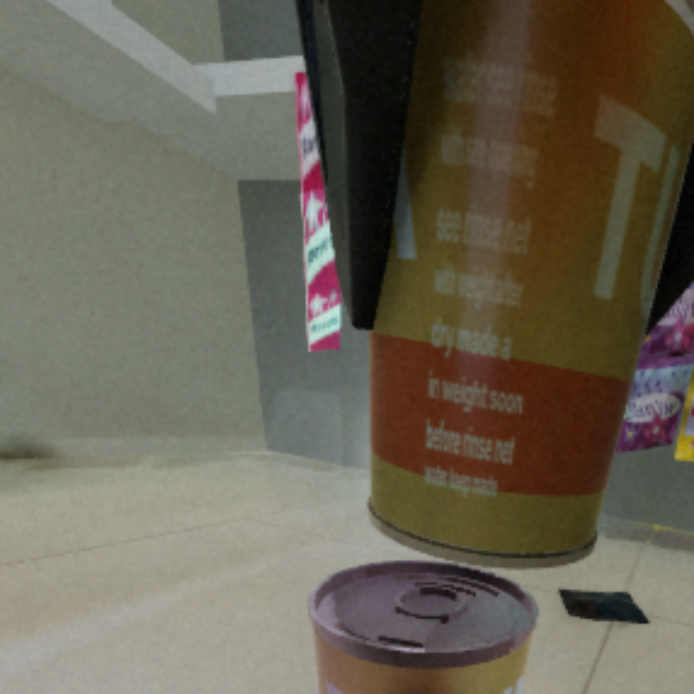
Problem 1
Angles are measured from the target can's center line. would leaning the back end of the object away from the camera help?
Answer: yes

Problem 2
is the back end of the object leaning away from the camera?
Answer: no

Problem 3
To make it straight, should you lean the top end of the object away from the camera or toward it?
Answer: away

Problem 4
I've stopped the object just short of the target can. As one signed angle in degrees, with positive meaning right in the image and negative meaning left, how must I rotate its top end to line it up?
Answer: -2°

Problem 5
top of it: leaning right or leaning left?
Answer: right

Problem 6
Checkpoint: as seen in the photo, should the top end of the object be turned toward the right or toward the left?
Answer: left

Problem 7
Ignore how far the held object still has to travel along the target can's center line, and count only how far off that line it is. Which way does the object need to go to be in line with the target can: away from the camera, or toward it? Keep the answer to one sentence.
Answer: It needs to go toward the camera.

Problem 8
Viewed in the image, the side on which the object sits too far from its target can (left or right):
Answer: Right

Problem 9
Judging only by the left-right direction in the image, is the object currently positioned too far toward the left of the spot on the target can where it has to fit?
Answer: No
